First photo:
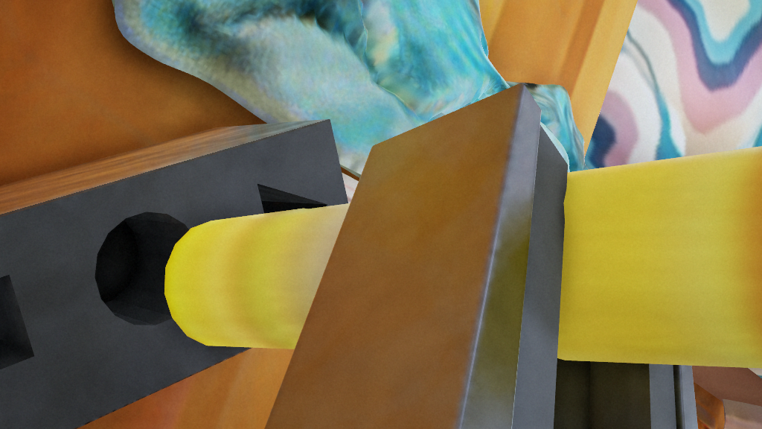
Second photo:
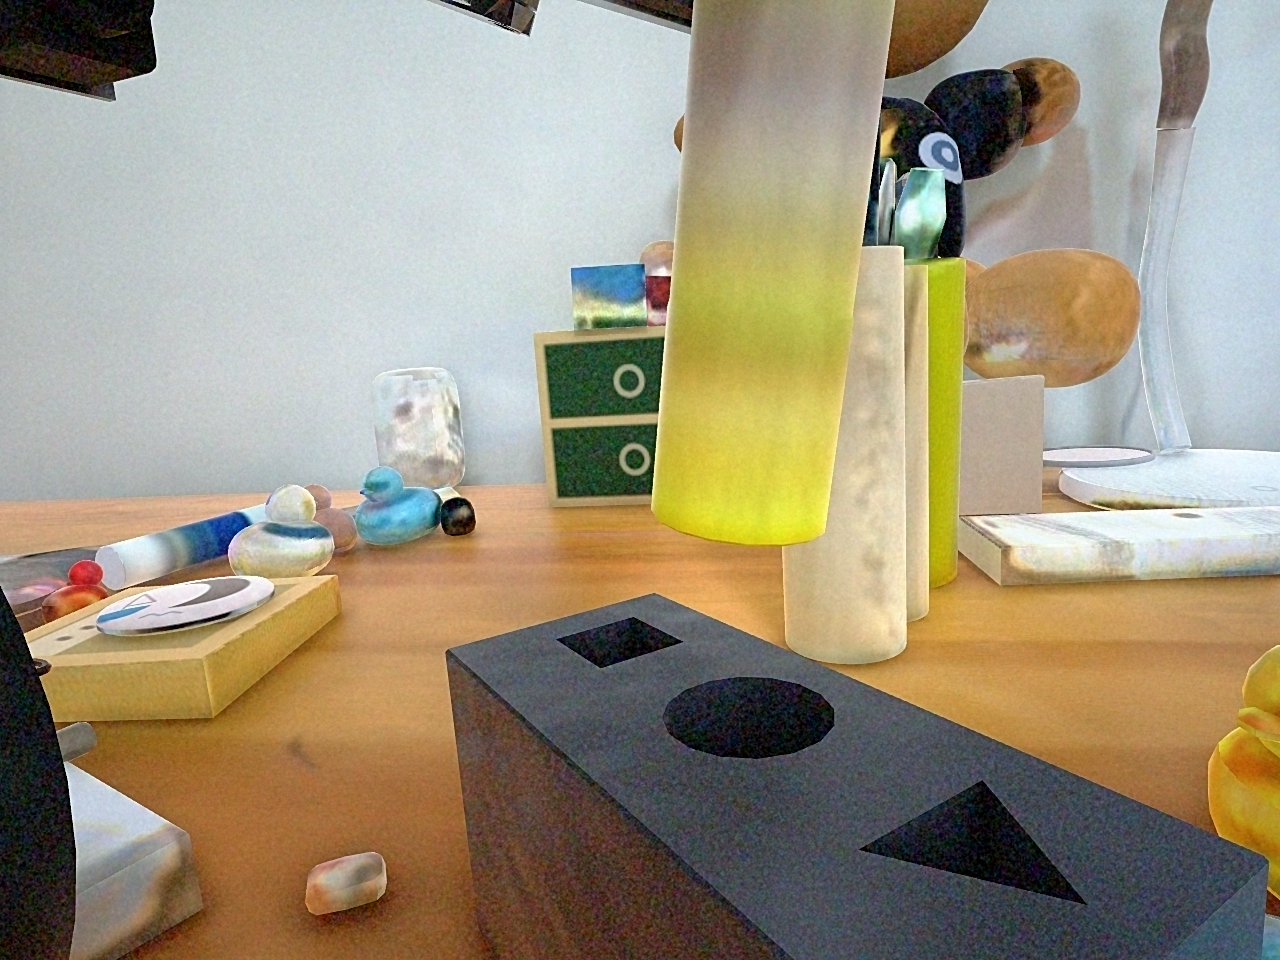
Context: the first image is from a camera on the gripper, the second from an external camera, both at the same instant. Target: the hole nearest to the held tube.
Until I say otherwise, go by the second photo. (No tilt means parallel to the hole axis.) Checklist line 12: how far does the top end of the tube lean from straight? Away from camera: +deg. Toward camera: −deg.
-2.6°
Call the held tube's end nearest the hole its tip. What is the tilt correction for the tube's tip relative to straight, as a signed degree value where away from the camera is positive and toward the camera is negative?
-2.6°
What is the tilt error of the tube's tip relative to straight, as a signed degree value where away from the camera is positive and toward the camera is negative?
+2.6°
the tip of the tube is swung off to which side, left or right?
left
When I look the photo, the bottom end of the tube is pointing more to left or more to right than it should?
left
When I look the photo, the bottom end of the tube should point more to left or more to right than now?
right
